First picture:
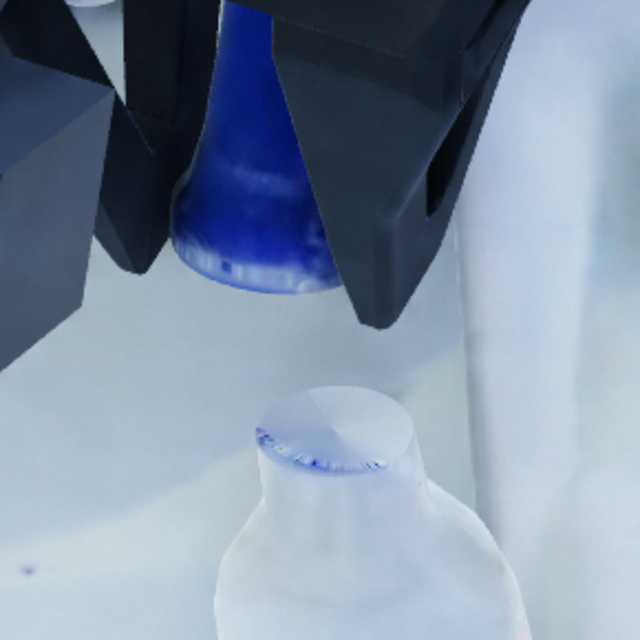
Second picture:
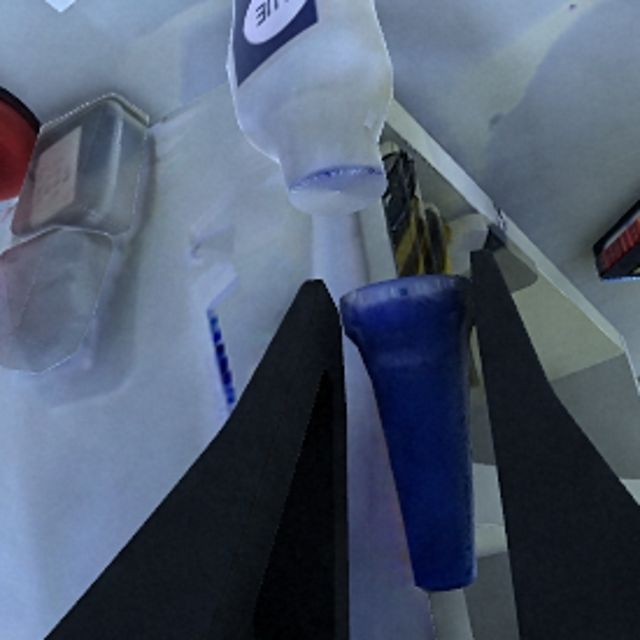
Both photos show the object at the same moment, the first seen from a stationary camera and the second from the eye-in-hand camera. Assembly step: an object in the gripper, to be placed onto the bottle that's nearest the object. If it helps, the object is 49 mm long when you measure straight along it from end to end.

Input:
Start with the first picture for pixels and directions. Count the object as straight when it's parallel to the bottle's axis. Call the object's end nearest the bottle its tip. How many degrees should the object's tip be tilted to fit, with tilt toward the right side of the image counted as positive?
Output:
7°
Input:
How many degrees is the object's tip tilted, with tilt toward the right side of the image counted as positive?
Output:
-7°
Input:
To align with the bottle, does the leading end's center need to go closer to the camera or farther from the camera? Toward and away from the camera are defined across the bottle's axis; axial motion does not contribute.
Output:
Closer
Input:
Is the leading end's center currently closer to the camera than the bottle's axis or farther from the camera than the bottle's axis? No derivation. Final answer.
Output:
Farther
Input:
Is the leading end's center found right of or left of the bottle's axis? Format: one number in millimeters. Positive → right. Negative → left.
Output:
-5.3
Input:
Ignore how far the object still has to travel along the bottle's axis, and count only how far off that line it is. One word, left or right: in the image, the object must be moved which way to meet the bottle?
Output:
right
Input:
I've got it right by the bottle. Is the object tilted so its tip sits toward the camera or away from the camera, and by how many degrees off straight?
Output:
Tip toward the camera, 7°
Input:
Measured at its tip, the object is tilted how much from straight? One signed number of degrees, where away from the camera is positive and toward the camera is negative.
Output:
-7°
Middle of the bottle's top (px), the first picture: (335, 430)
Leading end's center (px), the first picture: (271, 247)
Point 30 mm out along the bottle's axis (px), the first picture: (316, 209)
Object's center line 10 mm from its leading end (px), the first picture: (275, 167)
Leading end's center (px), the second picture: (406, 293)
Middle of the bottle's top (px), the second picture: (337, 192)
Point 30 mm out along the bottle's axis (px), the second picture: (361, 349)
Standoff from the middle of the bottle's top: 20.2 mm
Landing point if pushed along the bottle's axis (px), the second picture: (386, 193)
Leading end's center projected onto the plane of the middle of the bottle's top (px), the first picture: (284, 394)
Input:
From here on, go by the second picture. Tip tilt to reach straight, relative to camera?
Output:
9° away from the camera.
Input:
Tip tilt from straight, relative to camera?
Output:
9° toward the camera.
